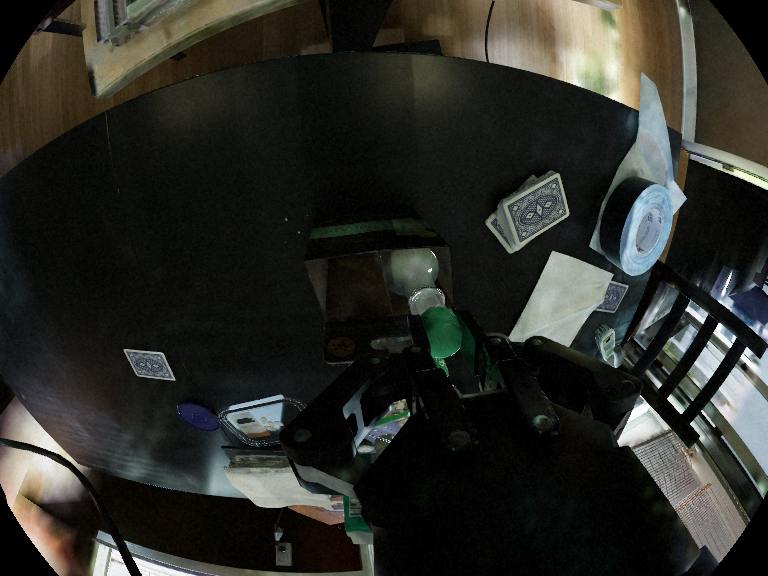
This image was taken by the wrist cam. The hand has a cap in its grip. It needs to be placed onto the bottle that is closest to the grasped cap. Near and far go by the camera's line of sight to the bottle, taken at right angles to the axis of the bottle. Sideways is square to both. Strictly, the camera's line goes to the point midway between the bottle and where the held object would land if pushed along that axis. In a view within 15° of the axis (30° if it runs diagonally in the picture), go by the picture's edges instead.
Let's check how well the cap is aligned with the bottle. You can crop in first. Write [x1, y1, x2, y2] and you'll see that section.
[390, 270, 490, 370]
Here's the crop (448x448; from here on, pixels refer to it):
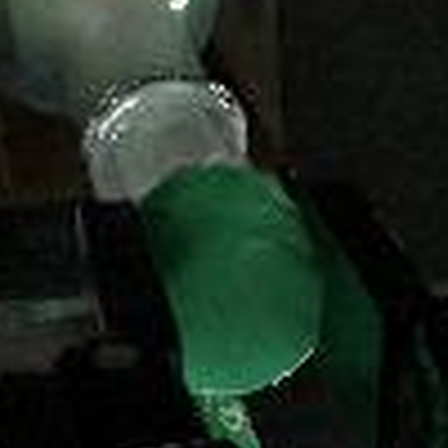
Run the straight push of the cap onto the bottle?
Not yet. Tilt the cap's back end 4° right and 7° farther from the camera, pivoting on its leading end. Shift the cap 4 mm farther from the camera. Then push it straight on.
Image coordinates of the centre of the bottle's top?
(194, 211)
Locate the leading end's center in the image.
(210, 244)
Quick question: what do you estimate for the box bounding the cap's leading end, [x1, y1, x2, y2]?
[119, 164, 299, 318]
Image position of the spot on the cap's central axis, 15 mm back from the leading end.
(231, 307)
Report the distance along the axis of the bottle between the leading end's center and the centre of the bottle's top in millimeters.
13 mm
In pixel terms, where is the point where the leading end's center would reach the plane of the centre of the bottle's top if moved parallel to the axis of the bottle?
(185, 191)
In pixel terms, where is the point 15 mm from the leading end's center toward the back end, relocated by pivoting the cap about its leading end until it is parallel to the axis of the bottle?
(243, 314)
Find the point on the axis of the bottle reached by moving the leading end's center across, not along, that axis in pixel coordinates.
(219, 264)
